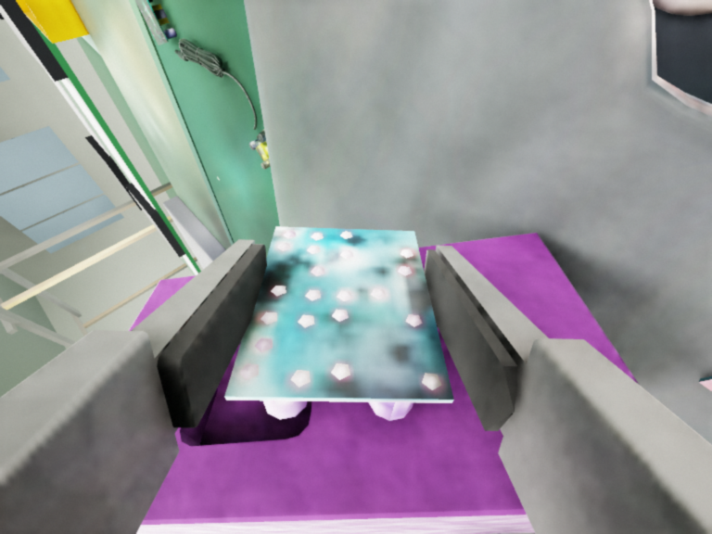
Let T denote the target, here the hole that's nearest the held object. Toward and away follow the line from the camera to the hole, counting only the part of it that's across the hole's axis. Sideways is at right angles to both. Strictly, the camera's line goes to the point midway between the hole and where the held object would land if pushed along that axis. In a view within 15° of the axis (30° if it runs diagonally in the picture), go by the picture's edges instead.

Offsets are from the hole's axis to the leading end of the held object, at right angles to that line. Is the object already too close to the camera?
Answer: Yes

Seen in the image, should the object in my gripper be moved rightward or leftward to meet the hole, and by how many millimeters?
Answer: Leftward, 23 mm

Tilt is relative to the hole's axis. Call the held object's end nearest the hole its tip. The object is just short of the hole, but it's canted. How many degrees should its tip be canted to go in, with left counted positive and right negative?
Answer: -11°

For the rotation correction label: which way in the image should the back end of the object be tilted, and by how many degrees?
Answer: Left, 11°

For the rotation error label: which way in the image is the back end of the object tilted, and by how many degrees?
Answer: Right, 11°
